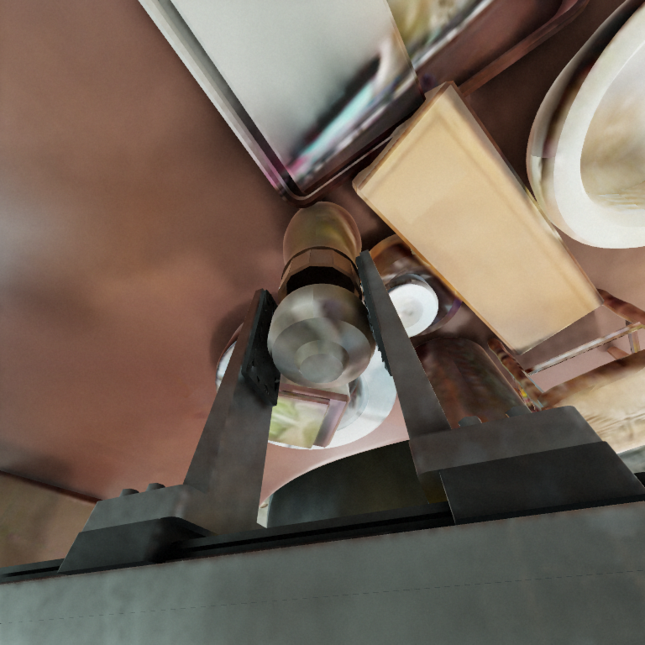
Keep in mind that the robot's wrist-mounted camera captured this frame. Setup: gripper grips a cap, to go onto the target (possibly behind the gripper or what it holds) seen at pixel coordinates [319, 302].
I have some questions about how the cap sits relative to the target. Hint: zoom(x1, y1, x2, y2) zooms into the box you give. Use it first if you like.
zoom(210, 230, 380, 400)
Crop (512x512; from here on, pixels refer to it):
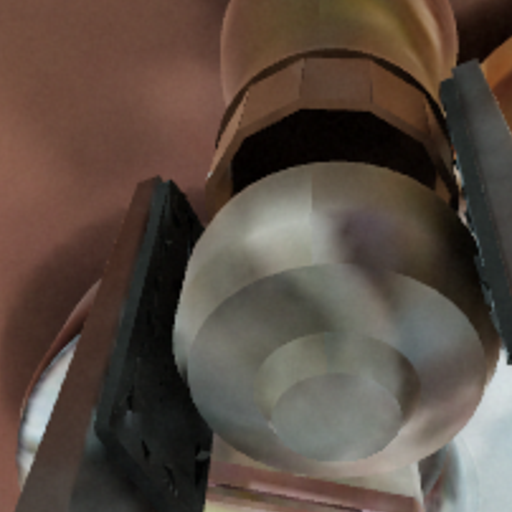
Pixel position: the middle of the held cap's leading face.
[337, 284]
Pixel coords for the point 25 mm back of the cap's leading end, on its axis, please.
[337, 413]
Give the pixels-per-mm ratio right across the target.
7.0
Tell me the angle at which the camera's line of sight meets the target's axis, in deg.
28°
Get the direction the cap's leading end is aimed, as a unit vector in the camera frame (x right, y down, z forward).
[0.00, -0.62, 0.79]
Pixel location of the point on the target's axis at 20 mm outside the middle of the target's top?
[328, 296]
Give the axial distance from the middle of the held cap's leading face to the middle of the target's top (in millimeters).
4 mm
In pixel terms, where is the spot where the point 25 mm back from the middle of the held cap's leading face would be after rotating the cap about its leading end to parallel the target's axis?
[334, 397]
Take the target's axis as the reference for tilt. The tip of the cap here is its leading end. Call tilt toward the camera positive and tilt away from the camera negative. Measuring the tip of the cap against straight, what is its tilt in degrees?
+6°
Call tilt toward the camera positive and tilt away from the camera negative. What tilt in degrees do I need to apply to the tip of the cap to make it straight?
-6°
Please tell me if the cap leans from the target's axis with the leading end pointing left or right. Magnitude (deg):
left, 1°
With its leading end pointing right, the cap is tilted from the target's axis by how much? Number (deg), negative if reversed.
-1
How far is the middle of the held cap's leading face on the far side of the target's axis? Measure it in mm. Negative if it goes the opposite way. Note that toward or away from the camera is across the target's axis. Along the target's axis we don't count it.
8
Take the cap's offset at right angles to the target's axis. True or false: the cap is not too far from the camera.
False
